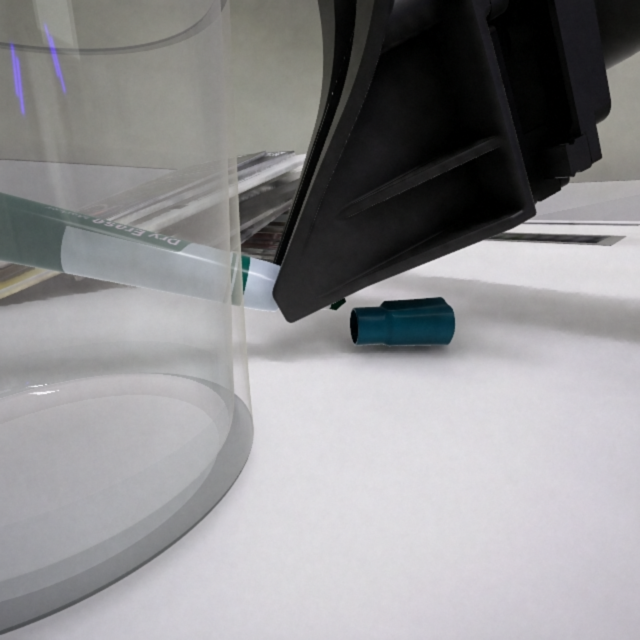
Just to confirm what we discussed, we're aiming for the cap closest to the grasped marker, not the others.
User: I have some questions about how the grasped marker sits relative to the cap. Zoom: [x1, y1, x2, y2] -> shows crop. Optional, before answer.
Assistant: [280, 230, 410, 360]
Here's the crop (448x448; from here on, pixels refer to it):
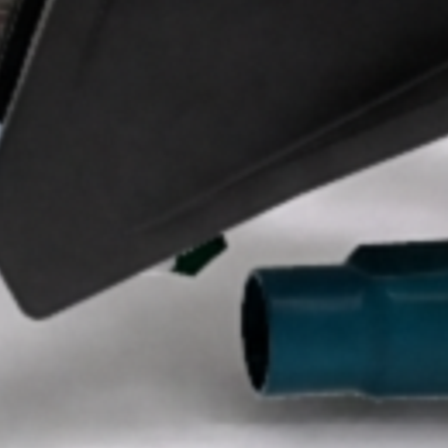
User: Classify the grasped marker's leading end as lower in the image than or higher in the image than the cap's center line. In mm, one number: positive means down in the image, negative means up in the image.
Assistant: -9.0
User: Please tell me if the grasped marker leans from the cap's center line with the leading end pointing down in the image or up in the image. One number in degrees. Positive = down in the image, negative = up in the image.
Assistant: +14
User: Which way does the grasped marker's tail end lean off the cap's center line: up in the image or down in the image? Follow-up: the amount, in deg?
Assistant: up, 14°
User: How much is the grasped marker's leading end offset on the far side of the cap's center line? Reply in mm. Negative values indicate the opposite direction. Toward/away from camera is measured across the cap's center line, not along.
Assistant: -2.1
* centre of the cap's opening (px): x=255, y=333
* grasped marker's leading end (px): x=220, y=249
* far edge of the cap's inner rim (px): x=242, y=332
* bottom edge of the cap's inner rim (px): x=257, y=392
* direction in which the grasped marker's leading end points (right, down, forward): [0.94, 0.20, 0.28]
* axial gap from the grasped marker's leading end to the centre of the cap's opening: 3.8 mm
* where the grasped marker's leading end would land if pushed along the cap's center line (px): x=255, y=248
